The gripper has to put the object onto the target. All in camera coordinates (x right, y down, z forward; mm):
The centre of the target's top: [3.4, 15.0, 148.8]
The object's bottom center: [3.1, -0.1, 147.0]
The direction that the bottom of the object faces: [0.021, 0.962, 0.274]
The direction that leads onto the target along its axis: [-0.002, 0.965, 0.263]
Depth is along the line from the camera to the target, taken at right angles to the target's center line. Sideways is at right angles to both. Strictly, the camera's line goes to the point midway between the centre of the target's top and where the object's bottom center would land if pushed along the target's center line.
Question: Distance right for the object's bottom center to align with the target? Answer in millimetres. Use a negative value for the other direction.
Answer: 0.4

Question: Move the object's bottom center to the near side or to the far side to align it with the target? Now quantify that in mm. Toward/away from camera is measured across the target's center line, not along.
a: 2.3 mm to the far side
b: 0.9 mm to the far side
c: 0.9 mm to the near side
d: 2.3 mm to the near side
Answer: d

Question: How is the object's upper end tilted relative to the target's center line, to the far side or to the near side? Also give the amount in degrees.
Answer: 1 degree to the near side

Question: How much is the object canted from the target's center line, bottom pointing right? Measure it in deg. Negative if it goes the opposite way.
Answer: 1
